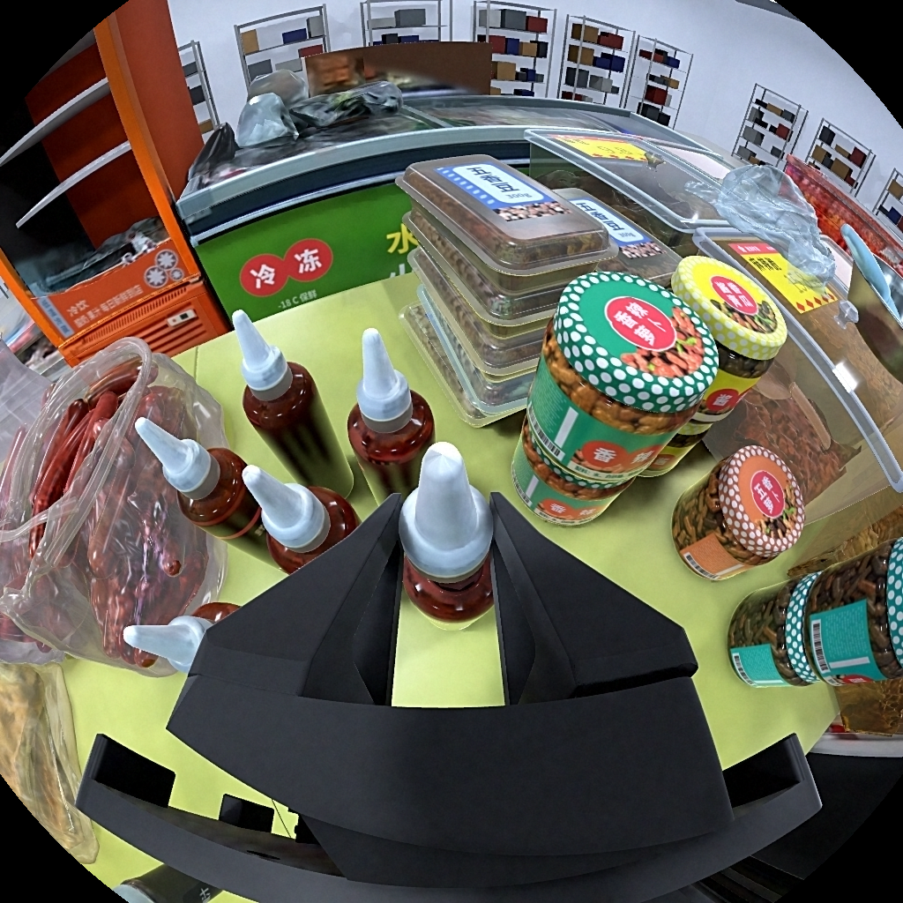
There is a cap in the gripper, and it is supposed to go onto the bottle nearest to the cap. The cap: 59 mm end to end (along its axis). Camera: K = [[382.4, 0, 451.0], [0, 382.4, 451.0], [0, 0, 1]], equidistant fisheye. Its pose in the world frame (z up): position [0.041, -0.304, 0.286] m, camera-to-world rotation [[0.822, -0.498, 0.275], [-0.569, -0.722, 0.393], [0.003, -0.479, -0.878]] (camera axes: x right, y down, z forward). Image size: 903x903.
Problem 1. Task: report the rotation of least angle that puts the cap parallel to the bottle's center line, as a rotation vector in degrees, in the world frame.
[0, 0, 0]

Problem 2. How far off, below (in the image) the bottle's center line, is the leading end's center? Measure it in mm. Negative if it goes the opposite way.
1.7

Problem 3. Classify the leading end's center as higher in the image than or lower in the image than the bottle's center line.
lower

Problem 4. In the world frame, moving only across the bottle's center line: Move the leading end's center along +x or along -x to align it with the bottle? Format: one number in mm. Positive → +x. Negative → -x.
3.6

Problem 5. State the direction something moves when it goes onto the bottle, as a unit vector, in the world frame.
[0.00, 0.00, -1.00]

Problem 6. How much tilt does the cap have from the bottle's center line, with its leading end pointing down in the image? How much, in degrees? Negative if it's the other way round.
0

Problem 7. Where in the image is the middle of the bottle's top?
(455, 556)

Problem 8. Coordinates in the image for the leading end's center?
(446, 541)

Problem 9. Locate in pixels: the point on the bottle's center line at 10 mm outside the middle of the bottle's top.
(455, 550)

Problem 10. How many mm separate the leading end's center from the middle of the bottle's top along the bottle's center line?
Hard to tell from nearly end-on: roughly 18 to 34 mm. A look from the side would settle it.

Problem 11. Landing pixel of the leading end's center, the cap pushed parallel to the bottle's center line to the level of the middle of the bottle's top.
(447, 560)
